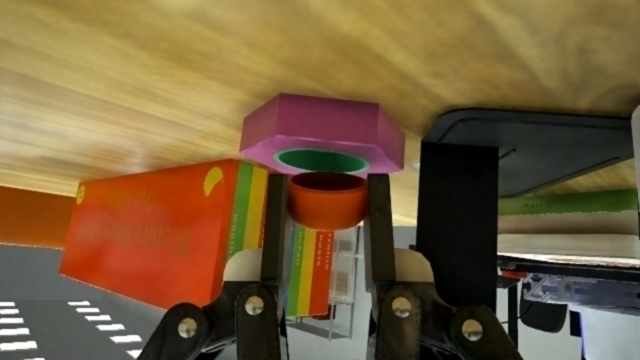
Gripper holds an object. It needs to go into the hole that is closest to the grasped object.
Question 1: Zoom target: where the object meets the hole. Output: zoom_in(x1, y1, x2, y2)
zoom_in(220, 50, 470, 300)
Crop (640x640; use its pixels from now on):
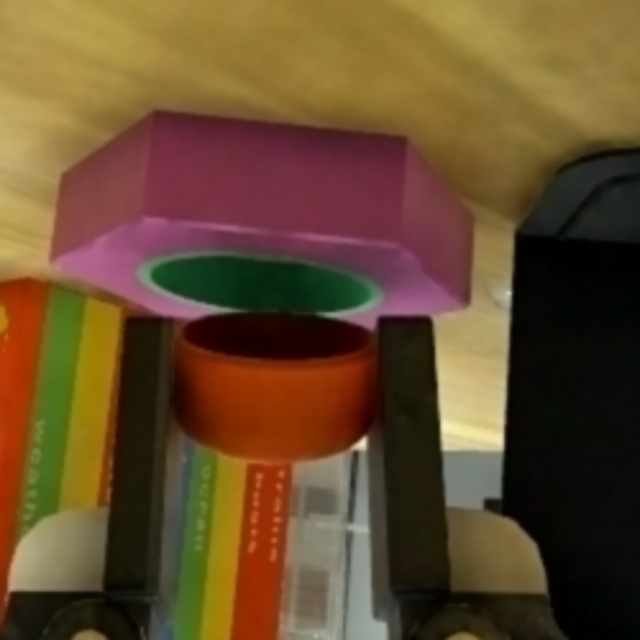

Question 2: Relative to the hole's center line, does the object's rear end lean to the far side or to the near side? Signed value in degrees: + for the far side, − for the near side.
26

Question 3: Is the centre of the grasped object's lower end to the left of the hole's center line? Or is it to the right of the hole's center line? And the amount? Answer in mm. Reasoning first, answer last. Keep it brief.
Leading end at (275, 334), hole at (260, 288)
Gap along the axis ≈ 11.1 mm
Pushed straight in, it lands at (282, 256)
Its miss has a component of 19.6 px right
Scale that way ≈ 6.67 px/mm
Offset = 19.6 / 6.67 = 2.9 mm
Answer: Right, 2.9 mm

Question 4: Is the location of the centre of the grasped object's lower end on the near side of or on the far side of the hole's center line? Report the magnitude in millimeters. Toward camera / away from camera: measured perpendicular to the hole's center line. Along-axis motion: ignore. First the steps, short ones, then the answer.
Leading end at (275, 334), hole at (260, 288)
Gap along the axis ≈ 11.1 mm
Pushed straight in, it lands at (282, 256)
Its miss has a component of 33.6 px to the near side
Scale that way ≈ 1.73 px/mm
Offset = 33.6 / 1.73 = 19.4 mm
Answer: Near side, 19.4 mm

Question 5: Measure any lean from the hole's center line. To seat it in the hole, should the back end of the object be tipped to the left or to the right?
left

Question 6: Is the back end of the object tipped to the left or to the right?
right

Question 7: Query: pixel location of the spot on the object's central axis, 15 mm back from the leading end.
(271, 436)

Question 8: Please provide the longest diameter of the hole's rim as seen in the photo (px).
221 px

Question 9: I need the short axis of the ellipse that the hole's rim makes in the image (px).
54 px

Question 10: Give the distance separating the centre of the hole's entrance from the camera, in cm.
15.5 cm

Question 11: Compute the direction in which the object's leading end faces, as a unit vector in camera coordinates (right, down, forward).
[0.03, -0.97, -0.25]
